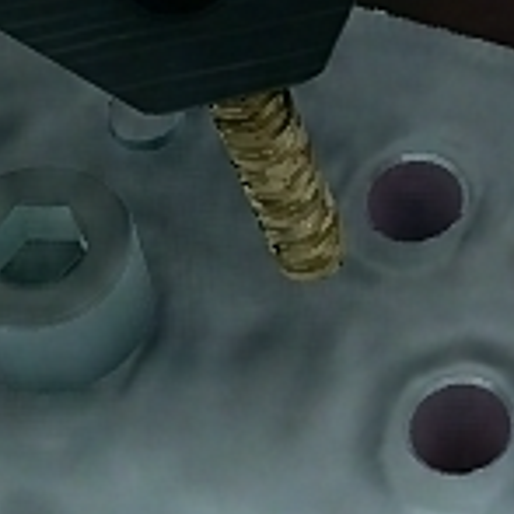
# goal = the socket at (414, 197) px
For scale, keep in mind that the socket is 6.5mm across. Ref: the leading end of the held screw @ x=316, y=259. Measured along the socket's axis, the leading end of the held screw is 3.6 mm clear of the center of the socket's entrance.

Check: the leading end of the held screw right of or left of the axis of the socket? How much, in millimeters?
7 mm left
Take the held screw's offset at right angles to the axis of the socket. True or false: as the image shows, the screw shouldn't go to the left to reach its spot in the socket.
True
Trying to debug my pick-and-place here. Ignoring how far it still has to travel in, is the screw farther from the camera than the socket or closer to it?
Closer
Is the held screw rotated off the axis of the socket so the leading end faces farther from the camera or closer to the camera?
Closer
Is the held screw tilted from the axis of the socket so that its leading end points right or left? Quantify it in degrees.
6 deg right
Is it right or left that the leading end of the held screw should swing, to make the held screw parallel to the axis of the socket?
Left
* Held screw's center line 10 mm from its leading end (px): x=280, y=174
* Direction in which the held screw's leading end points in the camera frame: [0.10, 0.61, 0.79]
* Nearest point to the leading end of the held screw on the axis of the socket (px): x=410, y=168
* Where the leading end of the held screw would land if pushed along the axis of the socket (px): x=322, y=288
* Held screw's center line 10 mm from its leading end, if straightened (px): x=298, y=175
